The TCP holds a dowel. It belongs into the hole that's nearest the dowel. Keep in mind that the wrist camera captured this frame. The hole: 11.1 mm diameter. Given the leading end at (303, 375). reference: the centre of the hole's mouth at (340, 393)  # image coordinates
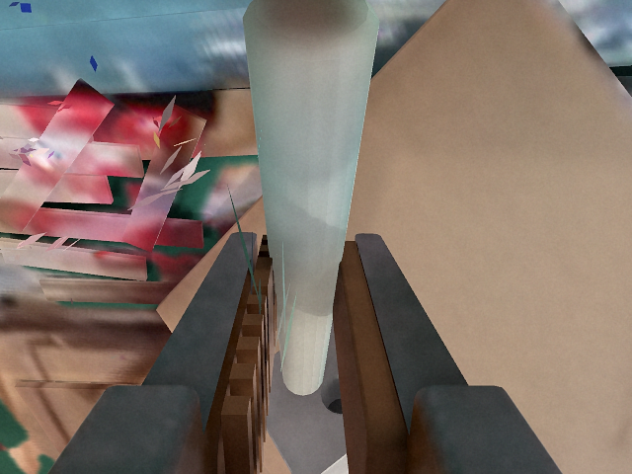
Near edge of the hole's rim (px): (344, 413)
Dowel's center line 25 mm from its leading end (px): (303, 341)
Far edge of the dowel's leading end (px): (299, 355)
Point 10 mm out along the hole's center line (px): (338, 381)
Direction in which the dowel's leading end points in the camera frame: [-0.03, 0.55, 0.84]
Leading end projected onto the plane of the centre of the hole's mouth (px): (308, 394)
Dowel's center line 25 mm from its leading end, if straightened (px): (290, 333)
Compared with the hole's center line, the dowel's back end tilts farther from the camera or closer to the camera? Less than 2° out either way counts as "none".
Closer
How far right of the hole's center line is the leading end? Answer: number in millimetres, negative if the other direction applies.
-9
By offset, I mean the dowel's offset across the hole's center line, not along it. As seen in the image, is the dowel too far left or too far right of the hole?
Too far left
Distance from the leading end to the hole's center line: 9 mm
